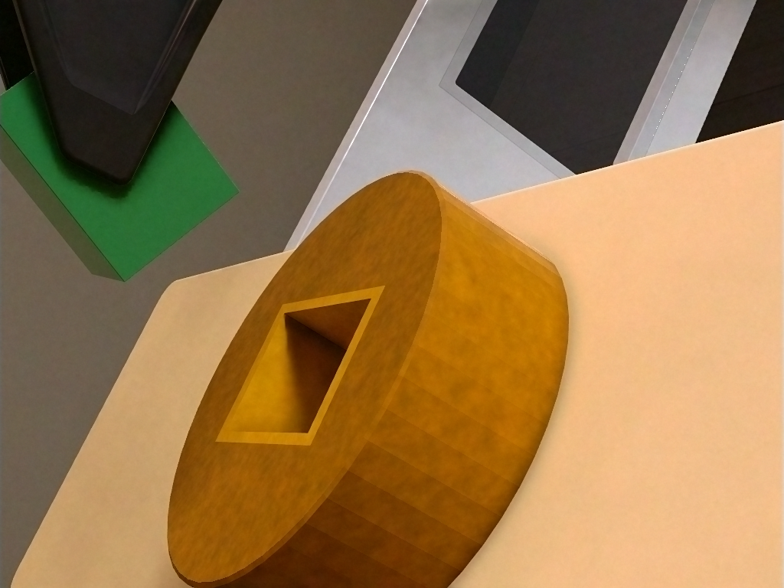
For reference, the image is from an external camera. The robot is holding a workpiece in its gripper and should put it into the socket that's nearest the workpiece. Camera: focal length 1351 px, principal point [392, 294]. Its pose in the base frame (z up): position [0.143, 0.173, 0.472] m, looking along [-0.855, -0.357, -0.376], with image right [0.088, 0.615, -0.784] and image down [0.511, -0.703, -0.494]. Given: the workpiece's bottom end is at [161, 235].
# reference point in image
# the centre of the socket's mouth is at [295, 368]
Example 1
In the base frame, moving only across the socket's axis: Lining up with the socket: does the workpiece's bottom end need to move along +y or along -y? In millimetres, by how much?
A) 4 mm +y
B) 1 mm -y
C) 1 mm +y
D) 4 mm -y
D
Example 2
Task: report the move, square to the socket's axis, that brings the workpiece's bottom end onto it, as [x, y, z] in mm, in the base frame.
[10.9, -4.3, 0.0]
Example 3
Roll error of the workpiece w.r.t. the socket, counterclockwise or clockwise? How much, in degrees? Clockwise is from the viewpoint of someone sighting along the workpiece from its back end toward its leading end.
clockwise, 11°
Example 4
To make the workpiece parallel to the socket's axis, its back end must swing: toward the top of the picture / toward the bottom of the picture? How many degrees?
down, 21°
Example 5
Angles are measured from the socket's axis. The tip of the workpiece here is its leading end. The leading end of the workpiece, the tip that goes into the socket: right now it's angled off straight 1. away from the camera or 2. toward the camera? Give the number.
2
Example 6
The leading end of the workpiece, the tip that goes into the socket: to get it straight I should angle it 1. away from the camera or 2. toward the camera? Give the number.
1
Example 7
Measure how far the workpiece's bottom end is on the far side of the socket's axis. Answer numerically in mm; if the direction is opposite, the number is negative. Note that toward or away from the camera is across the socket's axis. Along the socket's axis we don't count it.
8
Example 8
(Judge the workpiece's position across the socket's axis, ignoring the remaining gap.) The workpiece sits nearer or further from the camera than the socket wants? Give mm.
Further, 8 mm.
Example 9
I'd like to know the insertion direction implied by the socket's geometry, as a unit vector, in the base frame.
[0.00, 0.00, -1.00]
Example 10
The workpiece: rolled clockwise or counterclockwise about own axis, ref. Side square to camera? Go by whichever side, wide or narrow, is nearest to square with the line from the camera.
counterclockwise
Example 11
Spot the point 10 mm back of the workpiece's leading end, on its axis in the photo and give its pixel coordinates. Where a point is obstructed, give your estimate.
[129, 192]
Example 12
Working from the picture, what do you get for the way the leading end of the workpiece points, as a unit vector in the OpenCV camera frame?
[0.57, 0.78, 0.26]
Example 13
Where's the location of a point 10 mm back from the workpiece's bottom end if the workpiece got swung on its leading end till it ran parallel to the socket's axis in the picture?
[116, 207]
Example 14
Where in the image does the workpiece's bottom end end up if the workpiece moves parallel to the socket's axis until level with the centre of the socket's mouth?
[306, 322]
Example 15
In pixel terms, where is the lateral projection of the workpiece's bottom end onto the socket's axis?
[145, 280]
